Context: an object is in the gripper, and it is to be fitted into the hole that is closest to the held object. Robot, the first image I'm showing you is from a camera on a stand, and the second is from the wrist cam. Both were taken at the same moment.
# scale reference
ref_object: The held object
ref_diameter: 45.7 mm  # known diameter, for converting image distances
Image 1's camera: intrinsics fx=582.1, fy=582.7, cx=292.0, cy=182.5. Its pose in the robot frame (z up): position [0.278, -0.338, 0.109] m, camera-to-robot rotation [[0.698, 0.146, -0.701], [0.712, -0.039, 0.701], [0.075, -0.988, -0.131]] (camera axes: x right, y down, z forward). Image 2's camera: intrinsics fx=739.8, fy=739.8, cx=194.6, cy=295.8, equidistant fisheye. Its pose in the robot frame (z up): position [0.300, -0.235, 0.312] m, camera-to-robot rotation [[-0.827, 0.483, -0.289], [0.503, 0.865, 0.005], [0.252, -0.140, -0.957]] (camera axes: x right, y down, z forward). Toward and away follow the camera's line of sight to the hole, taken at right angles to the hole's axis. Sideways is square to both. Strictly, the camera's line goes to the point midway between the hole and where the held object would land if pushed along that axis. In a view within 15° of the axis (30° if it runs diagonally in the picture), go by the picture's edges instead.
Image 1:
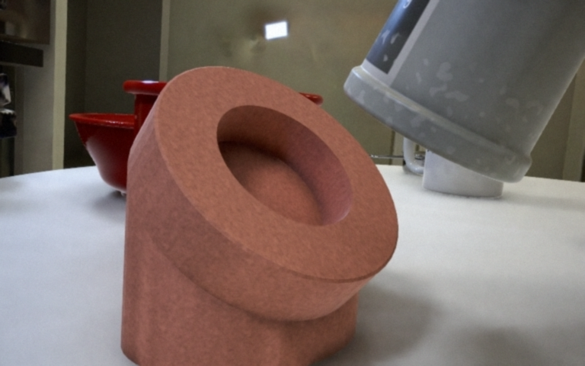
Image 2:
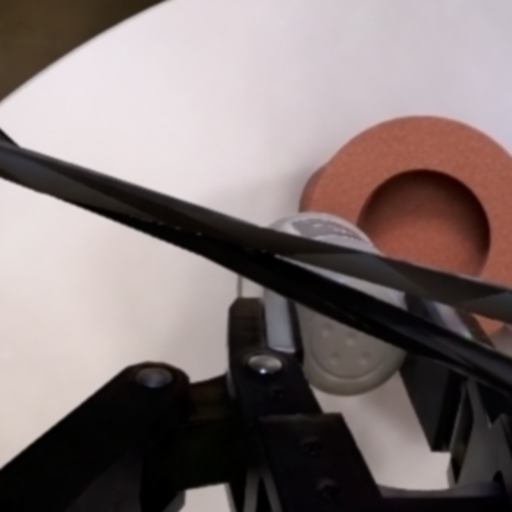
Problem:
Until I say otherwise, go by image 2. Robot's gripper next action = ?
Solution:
Tilt the object's back end 19.7 deg left and 4.0 deg down in the image, pivoting on its leading end. Move the object 30.7 mm right and 10.4 mm up in the image. Then guide it straight in.
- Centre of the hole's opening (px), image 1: [287, 161]
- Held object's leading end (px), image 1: [428, 134]
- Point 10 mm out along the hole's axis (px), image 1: [304, 140]
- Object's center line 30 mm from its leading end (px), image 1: [497, 13]
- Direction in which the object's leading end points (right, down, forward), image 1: [-0.43, 0.85, 0.31]
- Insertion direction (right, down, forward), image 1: [-0.52, 0.63, 0.57]
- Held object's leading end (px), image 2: [310, 285]
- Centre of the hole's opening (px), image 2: [422, 237]
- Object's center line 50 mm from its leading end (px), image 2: [335, 317]
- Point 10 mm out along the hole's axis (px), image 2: [420, 242]
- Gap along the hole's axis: 46.3 mm
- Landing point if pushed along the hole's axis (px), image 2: [338, 259]
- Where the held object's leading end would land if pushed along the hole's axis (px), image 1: [319, 247]
